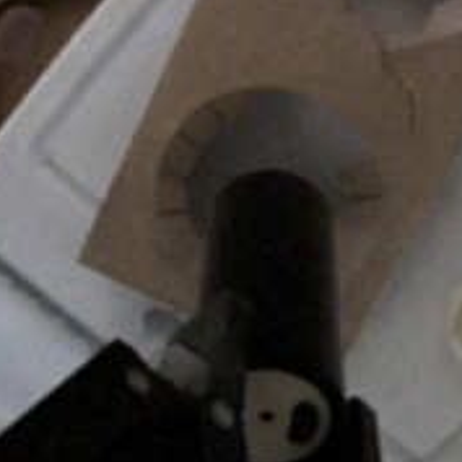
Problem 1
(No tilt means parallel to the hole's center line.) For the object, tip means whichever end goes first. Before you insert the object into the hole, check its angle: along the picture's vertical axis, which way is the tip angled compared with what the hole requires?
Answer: Up

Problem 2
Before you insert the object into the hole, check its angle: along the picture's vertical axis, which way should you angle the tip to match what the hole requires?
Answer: Down

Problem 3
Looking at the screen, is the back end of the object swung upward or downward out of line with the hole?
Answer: downward

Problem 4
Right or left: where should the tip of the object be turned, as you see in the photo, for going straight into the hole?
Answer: left

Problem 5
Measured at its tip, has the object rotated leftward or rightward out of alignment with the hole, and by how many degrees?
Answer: Rightward, 2°
